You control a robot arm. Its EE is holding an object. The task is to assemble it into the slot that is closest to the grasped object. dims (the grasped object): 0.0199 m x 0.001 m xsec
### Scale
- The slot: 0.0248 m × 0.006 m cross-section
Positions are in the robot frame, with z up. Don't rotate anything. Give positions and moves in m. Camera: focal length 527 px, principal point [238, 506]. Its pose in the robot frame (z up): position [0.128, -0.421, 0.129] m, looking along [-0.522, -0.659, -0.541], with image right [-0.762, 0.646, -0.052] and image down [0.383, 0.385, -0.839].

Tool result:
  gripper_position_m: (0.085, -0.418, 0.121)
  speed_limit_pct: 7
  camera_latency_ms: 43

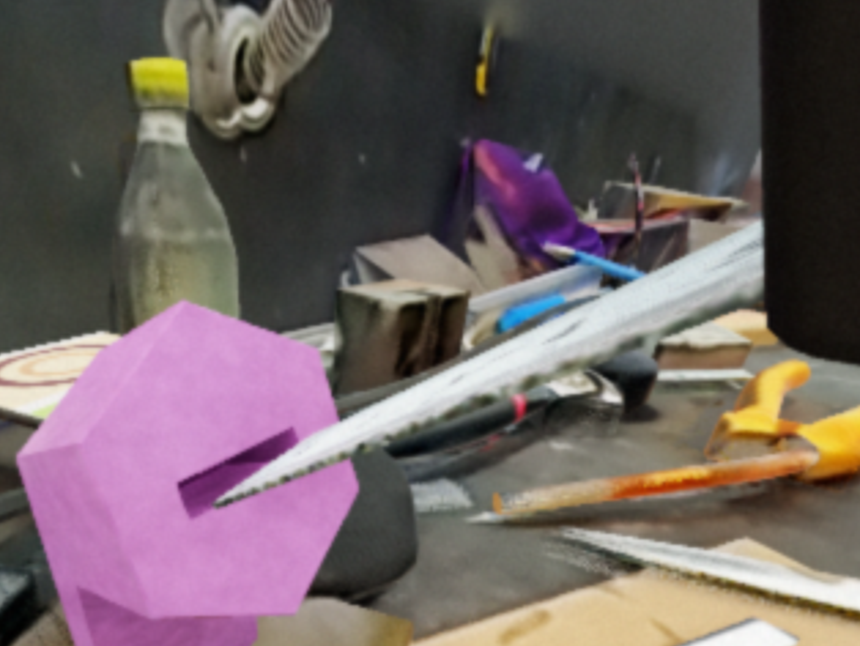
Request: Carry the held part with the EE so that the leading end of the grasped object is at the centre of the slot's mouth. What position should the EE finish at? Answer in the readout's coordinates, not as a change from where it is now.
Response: (0.080, -0.428, 0.116)
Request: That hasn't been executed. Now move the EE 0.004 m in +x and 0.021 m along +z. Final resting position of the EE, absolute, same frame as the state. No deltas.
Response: (0.089, -0.418, 0.142)
